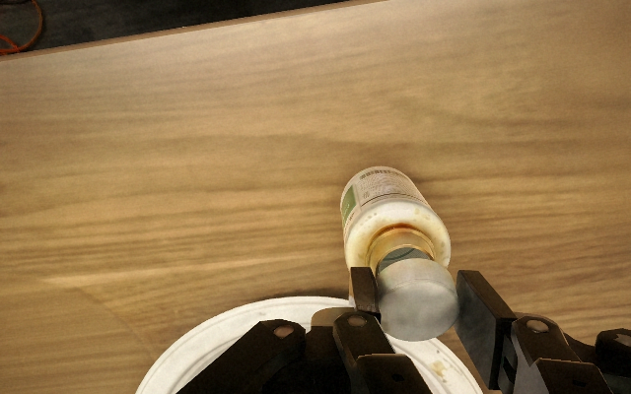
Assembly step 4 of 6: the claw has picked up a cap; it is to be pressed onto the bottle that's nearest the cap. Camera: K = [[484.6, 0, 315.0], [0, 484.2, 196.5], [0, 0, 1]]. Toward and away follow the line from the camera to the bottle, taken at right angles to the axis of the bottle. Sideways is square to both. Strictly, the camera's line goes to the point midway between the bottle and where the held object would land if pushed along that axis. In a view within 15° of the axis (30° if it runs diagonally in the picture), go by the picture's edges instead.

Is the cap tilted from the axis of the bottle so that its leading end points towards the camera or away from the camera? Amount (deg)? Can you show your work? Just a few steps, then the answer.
If it were straight, the cap would be seen about 27° from end-on
It's seen about 42° from end-on
Its back end leans 42 - 27 = 15° away from the camera, so its leading end points towards the camera
=> towards, 15°
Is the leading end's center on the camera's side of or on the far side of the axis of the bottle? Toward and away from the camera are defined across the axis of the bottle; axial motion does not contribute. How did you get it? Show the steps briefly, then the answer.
Leading end at [412, 289], bottle at [406, 273]
Gap along the axis ≈ 9.2 mm
Pushed straight on, it lands at [407, 278]
Its miss has a component of 4.7 px away from the camera
Scale that way ≈ 2.58 px/mm
Offset = 4.7 / 2.58 = 1.8 mm
=> far side
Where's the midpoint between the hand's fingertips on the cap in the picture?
[410, 293]
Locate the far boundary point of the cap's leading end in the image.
[423, 317]
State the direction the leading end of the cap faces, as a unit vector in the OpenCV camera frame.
[0.00, -0.50, 0.87]
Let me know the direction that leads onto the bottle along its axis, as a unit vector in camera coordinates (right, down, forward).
[0.03, -0.25, 0.97]
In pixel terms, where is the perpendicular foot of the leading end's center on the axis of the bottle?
[410, 285]
